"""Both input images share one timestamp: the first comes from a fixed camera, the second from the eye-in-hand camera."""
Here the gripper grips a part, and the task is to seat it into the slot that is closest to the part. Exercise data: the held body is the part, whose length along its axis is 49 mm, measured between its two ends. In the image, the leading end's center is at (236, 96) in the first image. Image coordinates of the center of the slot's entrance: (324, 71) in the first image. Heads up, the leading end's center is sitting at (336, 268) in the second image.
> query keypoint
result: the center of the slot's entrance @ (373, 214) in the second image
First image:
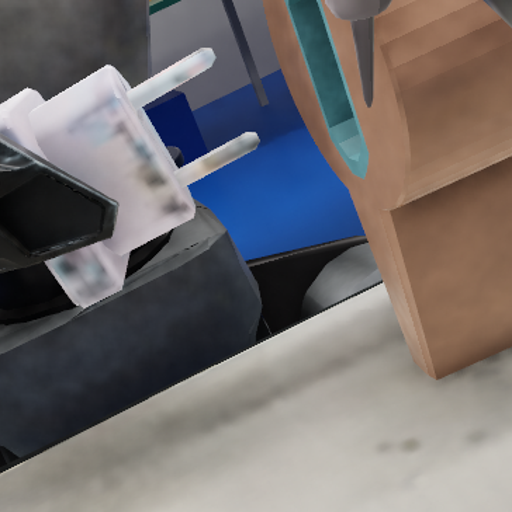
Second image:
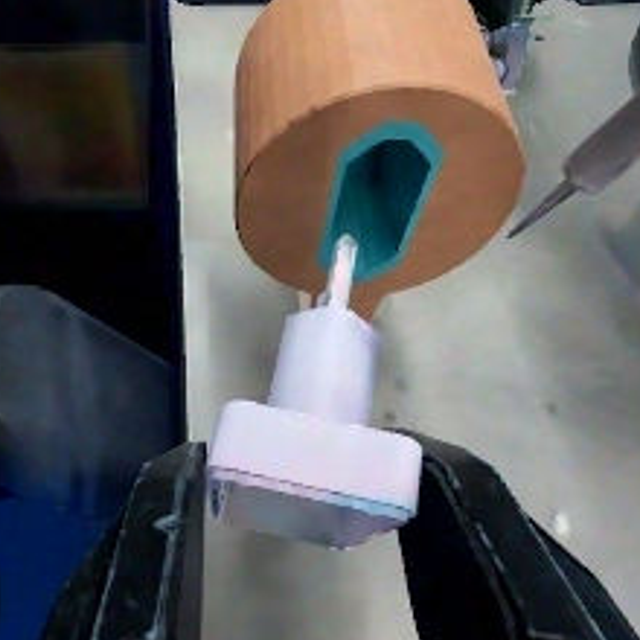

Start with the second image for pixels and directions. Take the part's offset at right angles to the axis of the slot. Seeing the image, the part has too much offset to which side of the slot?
The left
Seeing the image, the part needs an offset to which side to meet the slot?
The right
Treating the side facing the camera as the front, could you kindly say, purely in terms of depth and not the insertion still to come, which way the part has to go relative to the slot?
Toward the back
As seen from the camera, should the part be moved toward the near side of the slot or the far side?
far
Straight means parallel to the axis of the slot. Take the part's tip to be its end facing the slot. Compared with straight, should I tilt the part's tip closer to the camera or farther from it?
Farther from the camera.
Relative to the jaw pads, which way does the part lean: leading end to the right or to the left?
Right
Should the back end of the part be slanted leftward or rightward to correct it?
It should be slanted rightward.
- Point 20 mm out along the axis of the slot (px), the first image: (225, 116)
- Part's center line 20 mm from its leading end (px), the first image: (149, 144)
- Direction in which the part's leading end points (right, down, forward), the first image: [0.86, -0.43, -0.27]
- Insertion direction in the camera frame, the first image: [0.91, -0.42, -0.03]
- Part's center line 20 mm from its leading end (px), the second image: (320, 361)
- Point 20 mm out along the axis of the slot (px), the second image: (386, 292)
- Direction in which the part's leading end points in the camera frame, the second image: [0.22, -0.90, 0.37]
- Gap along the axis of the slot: 15 mm
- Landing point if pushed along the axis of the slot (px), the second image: (330, 210)
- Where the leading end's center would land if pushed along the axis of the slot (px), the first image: (306, 63)
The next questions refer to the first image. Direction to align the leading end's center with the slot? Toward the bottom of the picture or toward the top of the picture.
Down
